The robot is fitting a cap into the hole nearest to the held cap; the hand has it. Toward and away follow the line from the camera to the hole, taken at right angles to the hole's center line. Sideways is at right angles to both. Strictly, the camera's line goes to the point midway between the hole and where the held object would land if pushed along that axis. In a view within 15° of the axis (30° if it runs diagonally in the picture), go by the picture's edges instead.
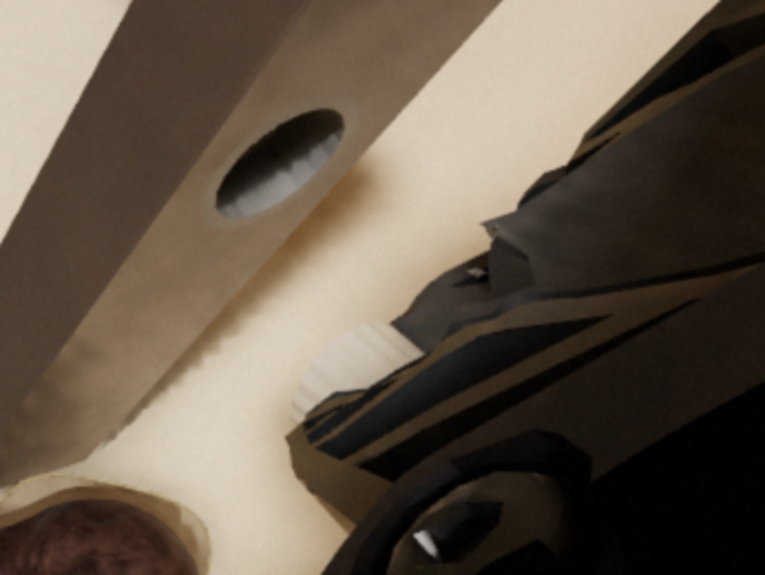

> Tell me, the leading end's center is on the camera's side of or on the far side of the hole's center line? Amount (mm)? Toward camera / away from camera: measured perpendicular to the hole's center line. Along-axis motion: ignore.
camera's side, 5.4 mm
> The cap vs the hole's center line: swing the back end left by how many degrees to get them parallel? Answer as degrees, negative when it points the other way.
15
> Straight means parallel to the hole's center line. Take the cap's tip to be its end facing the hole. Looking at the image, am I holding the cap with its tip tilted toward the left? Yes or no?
Yes
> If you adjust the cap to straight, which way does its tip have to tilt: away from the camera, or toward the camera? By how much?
Toward the camera, 22 degrees
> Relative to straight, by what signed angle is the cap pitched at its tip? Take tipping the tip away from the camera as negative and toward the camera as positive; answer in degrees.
-22°
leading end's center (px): (346, 383)
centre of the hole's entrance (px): (279, 167)
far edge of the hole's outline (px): (294, 192)
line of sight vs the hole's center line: 65°
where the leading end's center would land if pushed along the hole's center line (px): (214, 192)
